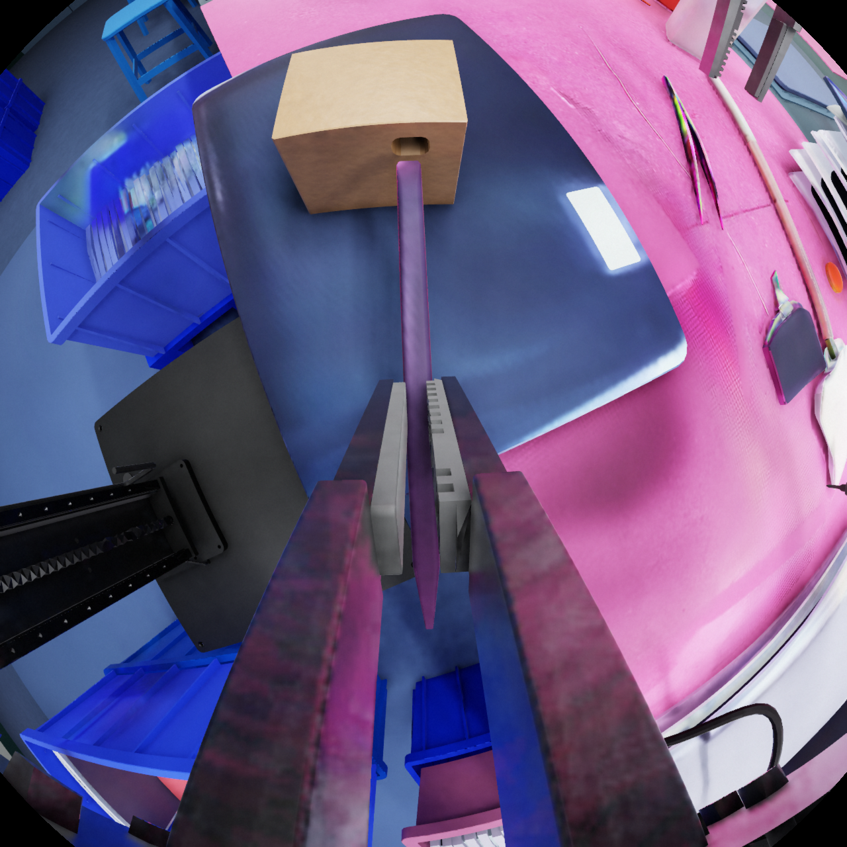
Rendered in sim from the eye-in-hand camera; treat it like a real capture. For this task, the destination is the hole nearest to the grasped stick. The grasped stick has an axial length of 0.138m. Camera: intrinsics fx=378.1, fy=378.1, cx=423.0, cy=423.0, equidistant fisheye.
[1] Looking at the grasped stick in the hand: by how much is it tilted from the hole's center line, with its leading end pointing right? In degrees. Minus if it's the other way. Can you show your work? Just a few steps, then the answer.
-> Leading end at [408, 161]
50 mm back along its center line: [415, 313]
If it were straight, that would be at [415, 311]
The difference has a component of 0.9 px left
At about 3.86 px/mm, that's 0.9 / 3.86 = 0.2 mm
Its back end leans asin(0.2 / 50) = 0° that way
So: 0
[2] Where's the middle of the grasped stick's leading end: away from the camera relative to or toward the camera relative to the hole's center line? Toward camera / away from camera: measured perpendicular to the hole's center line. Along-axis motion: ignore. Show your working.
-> Leading end at [408, 161], hole at [410, 146]
Gap along the axis ≈ 8.3 mm
Pushed straight in, it lands at [407, 143]
Its miss has a component of 3.5 px toward the camera
Scale that way ≈ 1.98 px/mm
Offset = 3.5 / 1.98 = 1.8 mm
So: toward
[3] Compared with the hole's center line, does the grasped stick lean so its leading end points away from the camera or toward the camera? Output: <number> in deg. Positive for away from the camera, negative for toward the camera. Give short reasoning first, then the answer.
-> If it were straight, the grasped stick would be seen about 50° from end-on
It's seen about 52° from end-on
Its back end leans 52 - 50 = 2° away from the camera, so its leading end points toward the camera
So: -2
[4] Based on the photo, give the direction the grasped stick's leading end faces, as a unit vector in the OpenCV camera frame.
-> [-0.05, -1.00, -0.02]
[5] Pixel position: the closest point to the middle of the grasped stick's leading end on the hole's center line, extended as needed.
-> [411, 165]
